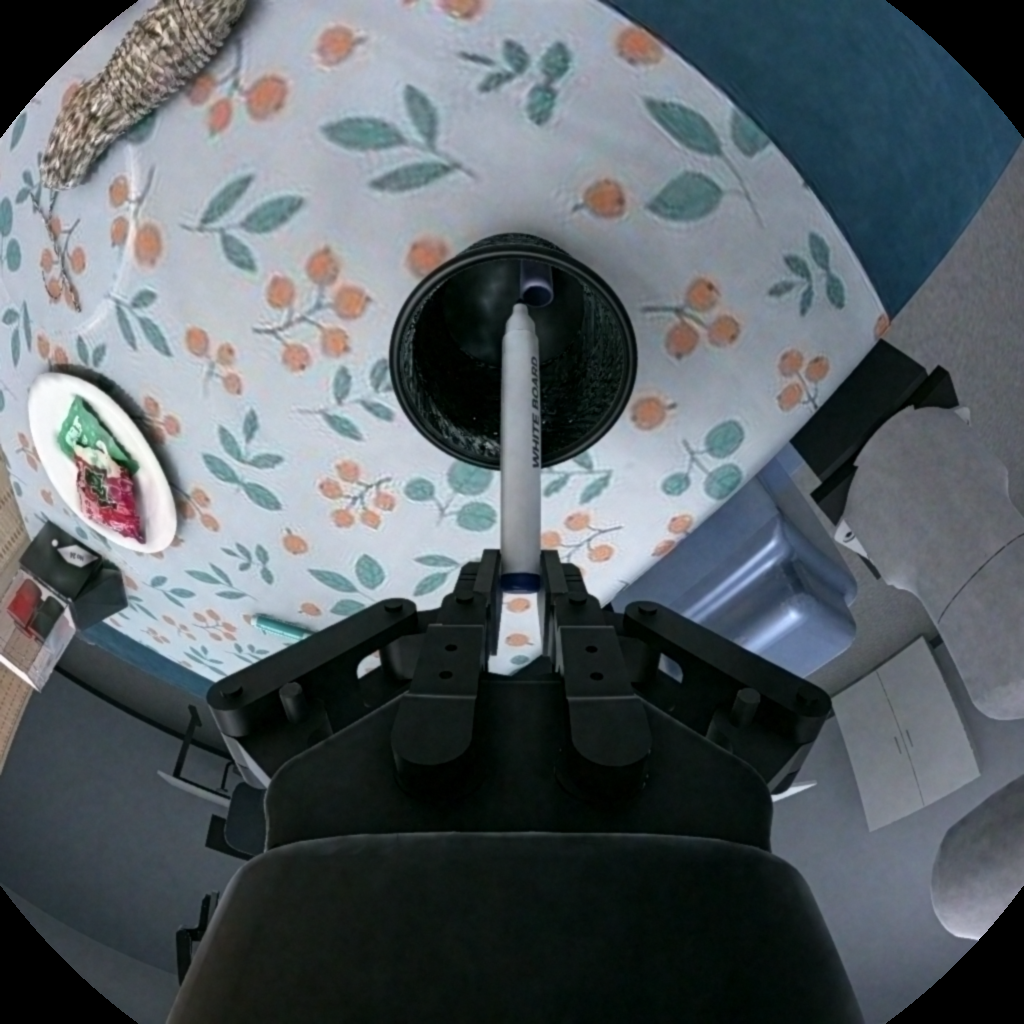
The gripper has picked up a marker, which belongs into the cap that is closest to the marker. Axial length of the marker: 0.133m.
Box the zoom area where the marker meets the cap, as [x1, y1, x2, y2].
[470, 250, 590, 370]
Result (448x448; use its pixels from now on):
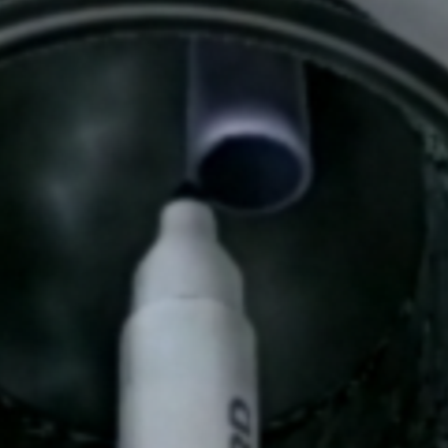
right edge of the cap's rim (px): (302, 174)
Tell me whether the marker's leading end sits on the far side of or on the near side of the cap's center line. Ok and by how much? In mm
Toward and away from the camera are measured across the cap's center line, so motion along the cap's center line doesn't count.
near side, 4.2 mm
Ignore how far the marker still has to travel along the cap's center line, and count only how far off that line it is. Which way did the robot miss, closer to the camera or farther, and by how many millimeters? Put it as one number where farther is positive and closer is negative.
-4.2 mm
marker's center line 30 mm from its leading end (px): (188, 364)
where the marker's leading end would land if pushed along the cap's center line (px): (187, 152)
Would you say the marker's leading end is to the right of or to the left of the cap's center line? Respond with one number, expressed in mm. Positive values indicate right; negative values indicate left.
-8.0
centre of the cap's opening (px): (249, 174)
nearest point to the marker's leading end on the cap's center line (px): (250, 206)
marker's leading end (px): (187, 185)
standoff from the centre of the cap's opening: 6.0 mm
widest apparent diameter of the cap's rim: 105 px
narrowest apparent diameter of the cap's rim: 71 px
